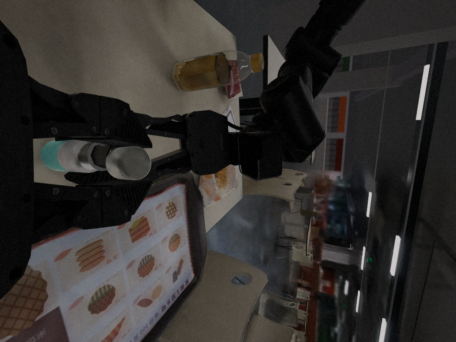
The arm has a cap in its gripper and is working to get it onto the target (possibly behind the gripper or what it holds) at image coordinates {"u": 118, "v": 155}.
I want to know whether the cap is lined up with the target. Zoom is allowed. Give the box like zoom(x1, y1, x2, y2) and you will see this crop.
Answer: zoom(70, 100, 170, 200)
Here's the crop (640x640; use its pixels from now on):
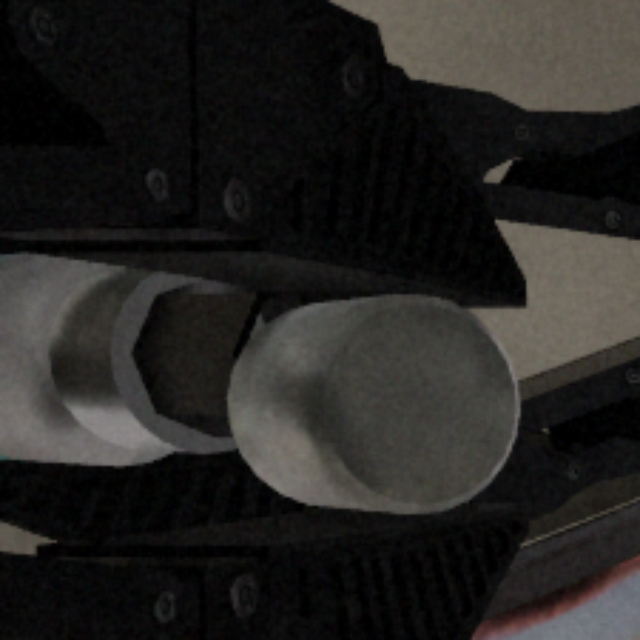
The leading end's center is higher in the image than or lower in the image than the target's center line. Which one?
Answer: lower
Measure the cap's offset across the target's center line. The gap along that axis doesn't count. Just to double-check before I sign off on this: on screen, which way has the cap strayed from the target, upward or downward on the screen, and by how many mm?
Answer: Downward, 7.1 mm
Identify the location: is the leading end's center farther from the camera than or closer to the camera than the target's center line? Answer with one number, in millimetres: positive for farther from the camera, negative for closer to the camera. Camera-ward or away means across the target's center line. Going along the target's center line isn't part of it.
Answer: 0.1
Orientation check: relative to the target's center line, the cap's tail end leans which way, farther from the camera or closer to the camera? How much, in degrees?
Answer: closer, 13 degrees
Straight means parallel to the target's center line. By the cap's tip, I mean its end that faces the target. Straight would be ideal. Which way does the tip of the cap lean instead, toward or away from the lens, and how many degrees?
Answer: Away from the lens, 13°
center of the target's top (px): [312, 357]
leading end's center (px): [337, 405]
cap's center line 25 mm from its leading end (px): [422, 404]
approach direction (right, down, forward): [-0.91, -0.03, 0.42]
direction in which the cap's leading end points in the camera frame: [-0.78, -0.02, 0.62]
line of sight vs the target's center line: 37 degrees
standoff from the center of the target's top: 5.2 mm
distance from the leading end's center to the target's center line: 7.1 mm
